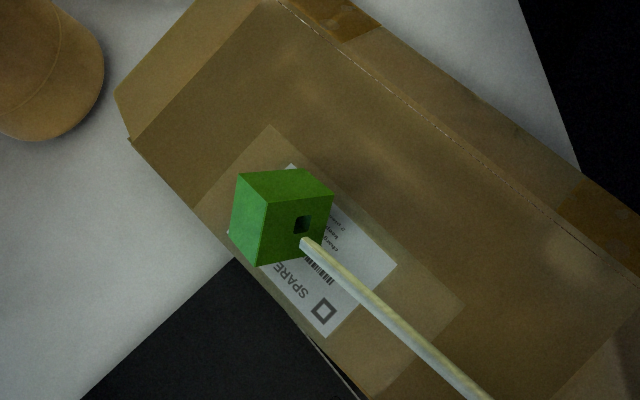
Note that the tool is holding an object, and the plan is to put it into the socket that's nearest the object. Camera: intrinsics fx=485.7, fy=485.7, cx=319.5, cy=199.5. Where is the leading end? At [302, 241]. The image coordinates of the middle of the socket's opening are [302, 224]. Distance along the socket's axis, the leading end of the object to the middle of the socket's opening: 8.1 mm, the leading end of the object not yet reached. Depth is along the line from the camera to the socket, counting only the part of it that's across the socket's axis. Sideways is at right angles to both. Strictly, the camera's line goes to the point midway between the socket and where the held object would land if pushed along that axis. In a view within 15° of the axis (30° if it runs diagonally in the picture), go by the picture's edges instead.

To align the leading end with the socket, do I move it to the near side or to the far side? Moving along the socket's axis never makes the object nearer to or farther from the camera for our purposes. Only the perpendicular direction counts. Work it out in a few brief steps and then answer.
Leading end at [302, 241], socket at [302, 224]
Gap along the axis ≈ 8.1 mm
Pushed straight in, it lands at [292, 230]
Its miss has a component of 3.0 px to the near side
Scale that way ≈ 1.61 px/mm
Offset = 3.0 / 1.61 = 1.9 mm
Final answer: far side

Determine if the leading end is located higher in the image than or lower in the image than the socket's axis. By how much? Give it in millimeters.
4.8 mm lower

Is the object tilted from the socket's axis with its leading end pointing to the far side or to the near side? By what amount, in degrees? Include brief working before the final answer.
If it were straight, the object would be seen about 50° from end-on
It's seen about 56° from end-on
Its rear end leans 56 - 50 = 6° to the far side, so its leading end points to the near side
Final answer: 6° to the near side
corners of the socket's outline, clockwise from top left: [296, 216], [312, 214], [308, 231], [292, 234]
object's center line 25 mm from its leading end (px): [344, 279]
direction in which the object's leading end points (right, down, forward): [-0.64, -0.50, 0.58]
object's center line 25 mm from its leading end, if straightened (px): [339, 279]
